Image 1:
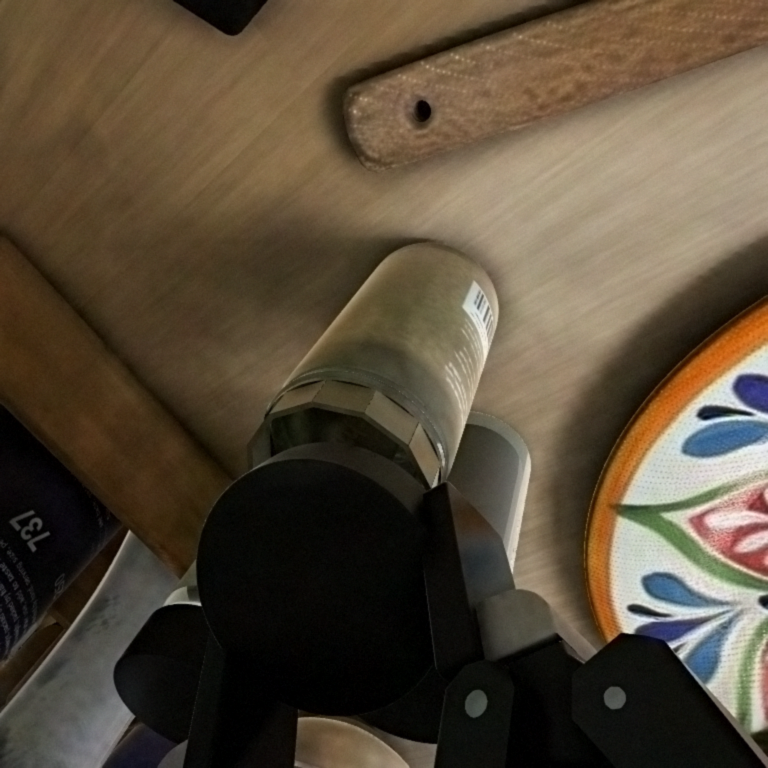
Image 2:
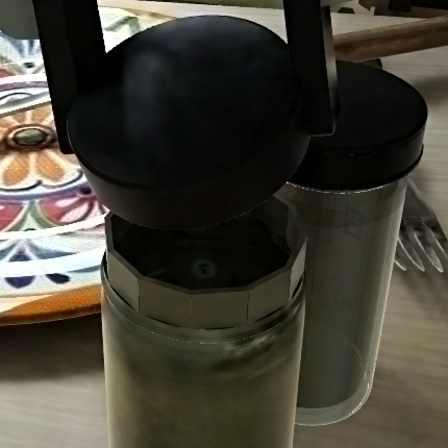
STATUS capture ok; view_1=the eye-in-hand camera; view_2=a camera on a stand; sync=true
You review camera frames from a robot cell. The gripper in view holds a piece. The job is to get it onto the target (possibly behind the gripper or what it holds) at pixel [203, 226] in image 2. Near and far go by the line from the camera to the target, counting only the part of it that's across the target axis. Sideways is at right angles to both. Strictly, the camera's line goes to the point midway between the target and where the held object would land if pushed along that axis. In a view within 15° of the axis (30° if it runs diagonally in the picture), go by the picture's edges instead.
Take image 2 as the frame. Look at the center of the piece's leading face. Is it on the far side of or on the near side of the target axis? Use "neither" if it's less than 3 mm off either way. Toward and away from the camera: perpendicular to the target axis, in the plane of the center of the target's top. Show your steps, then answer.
Image 2: leading end at (194, 135), target at (203, 226)
Image 1: leading end at (337, 563), target at (335, 486)
Let g be the gap along the axis, d the offset away from image 2's camera, and s the offset to the right in image 2
s ≈ -2.3 mm
In image 2 it looks 19.7 mm out along the axis: 0.79 g + 0.61 d = 19.7
In image 1 it looks 7.9 mm across the axis (right is positive): 0.95 d - 0.32 s = 7.9
Solving: g = 19.1 mm, d = 7.5 mm
Answer: Far side
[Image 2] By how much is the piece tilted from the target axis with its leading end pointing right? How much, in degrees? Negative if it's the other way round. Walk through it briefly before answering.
Leading end at (194, 135)
10 mm back along its center line: (183, 104)
If it were straight, that would be at (195, 95)
The difference has a component of 11.6 px left
At about 4.73 px/mm, that's 11.6 / 4.73 = 2.5 mm
Its tail end leans asin(2.5 / 10) = 14° that way, so its leading end points right
Answer: 14
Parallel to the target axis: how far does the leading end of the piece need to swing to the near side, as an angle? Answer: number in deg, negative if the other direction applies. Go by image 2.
16
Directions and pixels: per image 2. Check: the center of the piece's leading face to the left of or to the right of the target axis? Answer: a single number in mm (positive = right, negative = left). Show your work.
Leading end at (194, 135), target at (203, 226)
Gap along the axis ≈ 19.1 mm
Pushed straight on, it lands at (193, 206)
Its miss has a component of 10.2 px left
Scale that way ≈ 4.44 px/mm
Offset = 10.2 / 4.44 = 2.3 mm
Answer: -2.3
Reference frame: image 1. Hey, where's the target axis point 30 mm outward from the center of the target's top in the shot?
(282, 583)
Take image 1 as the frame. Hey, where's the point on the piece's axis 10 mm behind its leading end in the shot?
(318, 584)
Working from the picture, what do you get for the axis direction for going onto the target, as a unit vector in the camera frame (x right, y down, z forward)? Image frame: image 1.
[0.28, -0.49, 0.82]
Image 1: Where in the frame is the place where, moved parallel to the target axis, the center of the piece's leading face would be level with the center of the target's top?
(365, 503)
